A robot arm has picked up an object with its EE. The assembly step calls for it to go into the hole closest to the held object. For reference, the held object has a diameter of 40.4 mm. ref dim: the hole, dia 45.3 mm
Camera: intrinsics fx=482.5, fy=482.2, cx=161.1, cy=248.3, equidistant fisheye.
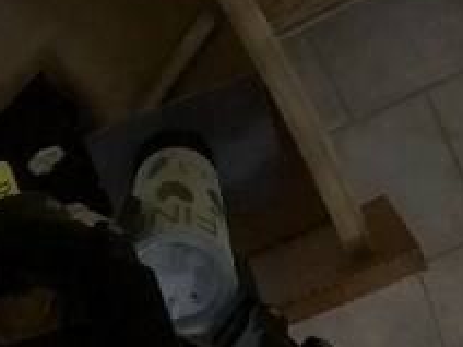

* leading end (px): x=176, y=185
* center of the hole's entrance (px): x=174, y=171
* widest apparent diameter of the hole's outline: 85 px
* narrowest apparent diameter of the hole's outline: 83 px
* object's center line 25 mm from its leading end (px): x=176, y=205
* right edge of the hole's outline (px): x=216, y=171
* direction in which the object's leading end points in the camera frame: [0.03, -0.48, 0.88]
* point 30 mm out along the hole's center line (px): x=176, y=184
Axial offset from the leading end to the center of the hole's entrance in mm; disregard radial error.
Unclear when looking along the axis: roughly 12 to 39 mm. A side view would settle it.
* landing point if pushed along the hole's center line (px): x=175, y=176
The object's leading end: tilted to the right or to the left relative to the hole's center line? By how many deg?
2.7° right
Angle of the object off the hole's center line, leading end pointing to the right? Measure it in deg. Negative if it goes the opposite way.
2.7
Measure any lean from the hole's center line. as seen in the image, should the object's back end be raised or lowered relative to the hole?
it should be raised.
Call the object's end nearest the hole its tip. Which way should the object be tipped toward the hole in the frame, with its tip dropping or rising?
dropping
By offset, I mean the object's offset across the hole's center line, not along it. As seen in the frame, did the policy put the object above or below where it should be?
Below
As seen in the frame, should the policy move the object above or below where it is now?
Above
